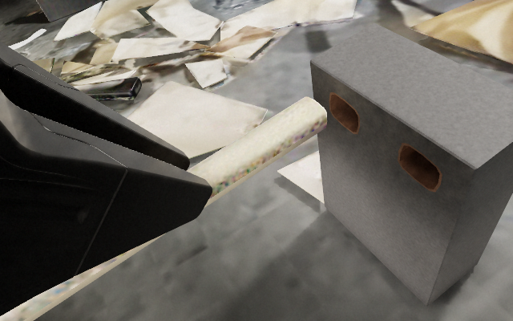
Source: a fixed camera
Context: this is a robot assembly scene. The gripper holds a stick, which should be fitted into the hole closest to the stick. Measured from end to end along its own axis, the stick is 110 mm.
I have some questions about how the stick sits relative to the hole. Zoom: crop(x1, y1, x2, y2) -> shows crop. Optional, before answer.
crop(190, 20, 380, 210)
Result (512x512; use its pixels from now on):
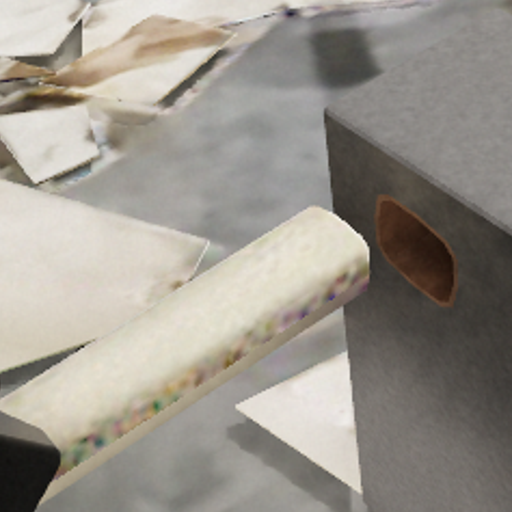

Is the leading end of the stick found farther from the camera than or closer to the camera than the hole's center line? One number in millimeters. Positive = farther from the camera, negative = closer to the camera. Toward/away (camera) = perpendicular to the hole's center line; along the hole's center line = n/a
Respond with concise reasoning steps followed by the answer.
Leading end at (347, 242), hole at (415, 251)
Gap along the axis ≈ 9.3 mm
Pushed straight in, it lands at (406, 205)
Its miss has a component of 16.8 px closer to the camera
Scale that way ≈ 3.96 px/mm
Offset = 16.8 / 3.96 = 4.2 mm
Answer: -4.2

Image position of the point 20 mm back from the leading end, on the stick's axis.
(213, 327)

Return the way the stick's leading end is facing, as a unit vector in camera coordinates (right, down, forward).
[0.81, -0.53, 0.25]

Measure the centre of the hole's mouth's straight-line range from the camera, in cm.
14.0 cm

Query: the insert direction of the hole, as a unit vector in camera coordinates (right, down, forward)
[0.82, -0.52, 0.25]

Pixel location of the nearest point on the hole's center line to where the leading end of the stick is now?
(357, 287)

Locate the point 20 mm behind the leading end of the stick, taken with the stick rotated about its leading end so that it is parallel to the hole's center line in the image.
(212, 326)
